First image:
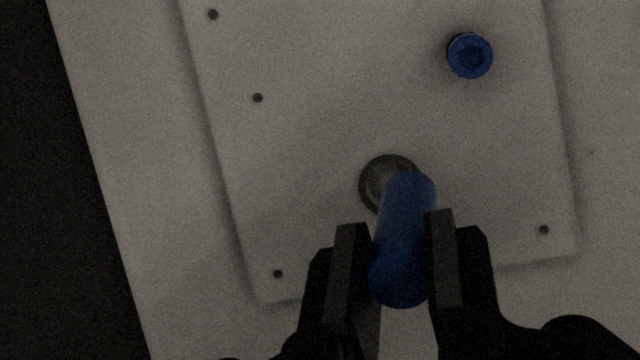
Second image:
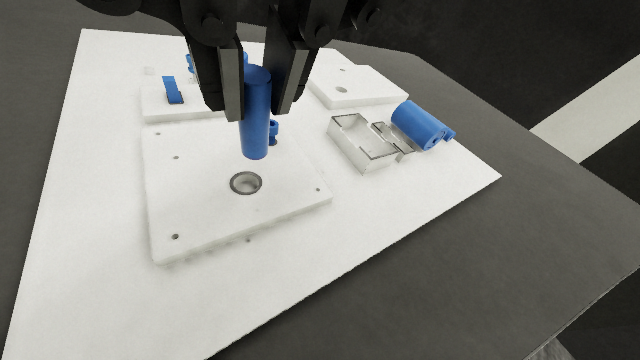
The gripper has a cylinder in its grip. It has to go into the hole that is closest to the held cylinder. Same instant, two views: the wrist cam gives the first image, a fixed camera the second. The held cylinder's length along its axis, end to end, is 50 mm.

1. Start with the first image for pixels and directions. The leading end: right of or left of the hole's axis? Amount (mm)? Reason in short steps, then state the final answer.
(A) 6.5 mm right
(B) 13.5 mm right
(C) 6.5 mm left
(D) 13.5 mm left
Leading end at x=409, y=194, hole at x=391, y=186
Gap along the axis ≈ 25.5 mm
Pushed straight in, it lands at x=411, y=174
Its miss has a component of 20.1 px right
Scale that way ≈ 3.07 px/mm
Offset = 20.1 / 3.07 = 6.5 mm
=> A

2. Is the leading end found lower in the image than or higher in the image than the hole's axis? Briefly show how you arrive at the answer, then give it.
Leading end at x=409, y=194, hole at x=391, y=186
Gap along the axis ≈ 25.5 mm
Pushed straight in, it lands at x=411, y=174
Its miss has a component of 13.3 px up in the image
Scale that way ≈ 2.96 px/mm
Offset = 13.3 / 2.96 = 4.5 mm
=> higher

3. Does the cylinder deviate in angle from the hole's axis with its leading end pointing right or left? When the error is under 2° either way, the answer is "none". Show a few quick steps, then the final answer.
Leading end at x=409, y=194
50 mm back along its center line: x=402, y=279
If it were straight, that would be at x=404, y=251
The difference has a component of 1.6 px left
At about 4.33 px/mm, that's 1.6 / 4.33 = 0.4 mm
Its rear end leans asin(0.4 / 50) = 0° that way
=> none

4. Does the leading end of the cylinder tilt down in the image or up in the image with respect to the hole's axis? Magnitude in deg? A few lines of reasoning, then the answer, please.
Leading end at x=409, y=194
50 mm back along its center line: x=402, y=279
If it were straight, that would be at x=404, y=251
The difference has a component of 28.4 px down in the image
At about 4.05 px/mm, that's 28.4 / 4.05 = 7.0 mm
Its rear end leans asin(7.0 / 50) = 8° that way, so its leading end points up in the image
=> 8° up
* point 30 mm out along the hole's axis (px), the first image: x=386, y=212
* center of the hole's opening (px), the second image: x=246, y=182
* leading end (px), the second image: x=254, y=150
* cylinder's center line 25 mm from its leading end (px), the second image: x=254, y=119
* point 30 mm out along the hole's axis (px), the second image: x=243, y=150
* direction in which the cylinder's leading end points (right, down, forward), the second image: [-0.26, 0.53, 0.81]
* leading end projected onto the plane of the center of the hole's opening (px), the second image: x=255, y=177

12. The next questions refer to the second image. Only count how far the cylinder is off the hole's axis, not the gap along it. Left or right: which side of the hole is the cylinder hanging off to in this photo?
right

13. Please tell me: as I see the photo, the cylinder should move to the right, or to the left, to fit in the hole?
To the left
